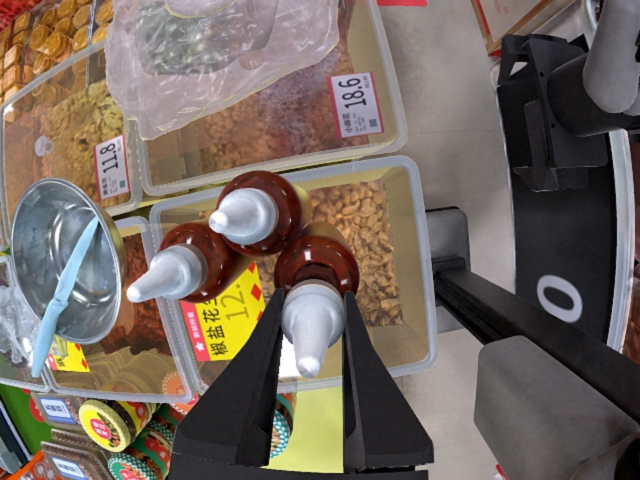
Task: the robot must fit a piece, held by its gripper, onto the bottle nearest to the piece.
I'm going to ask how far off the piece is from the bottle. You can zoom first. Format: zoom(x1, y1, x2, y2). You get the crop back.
zoom(230, 230, 390, 390)
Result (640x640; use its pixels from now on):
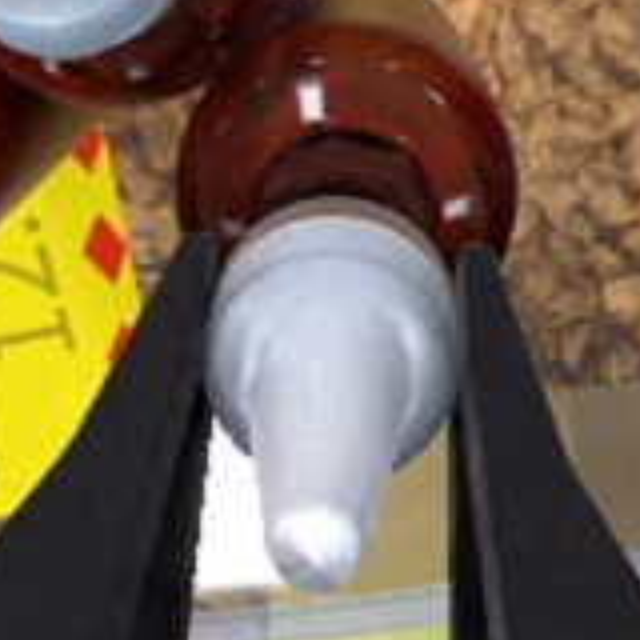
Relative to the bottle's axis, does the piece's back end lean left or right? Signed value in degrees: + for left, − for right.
-1
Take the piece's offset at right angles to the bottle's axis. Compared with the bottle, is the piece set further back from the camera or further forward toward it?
Further back
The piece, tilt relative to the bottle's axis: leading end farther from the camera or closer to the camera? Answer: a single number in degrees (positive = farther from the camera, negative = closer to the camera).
-1
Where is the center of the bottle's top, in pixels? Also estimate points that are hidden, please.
(337, 258)
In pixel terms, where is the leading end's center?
(335, 309)
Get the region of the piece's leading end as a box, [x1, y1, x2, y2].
[217, 195, 453, 416]
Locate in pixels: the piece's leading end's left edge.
(218, 293)
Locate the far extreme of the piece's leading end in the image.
(320, 415)
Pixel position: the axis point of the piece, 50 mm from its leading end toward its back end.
(321, 511)
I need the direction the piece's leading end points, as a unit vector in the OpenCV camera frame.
[0.01, -0.13, 0.99]
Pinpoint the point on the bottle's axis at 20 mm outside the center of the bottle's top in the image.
(329, 313)
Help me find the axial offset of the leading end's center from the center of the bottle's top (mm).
3 mm
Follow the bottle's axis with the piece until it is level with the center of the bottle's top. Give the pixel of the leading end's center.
(336, 300)
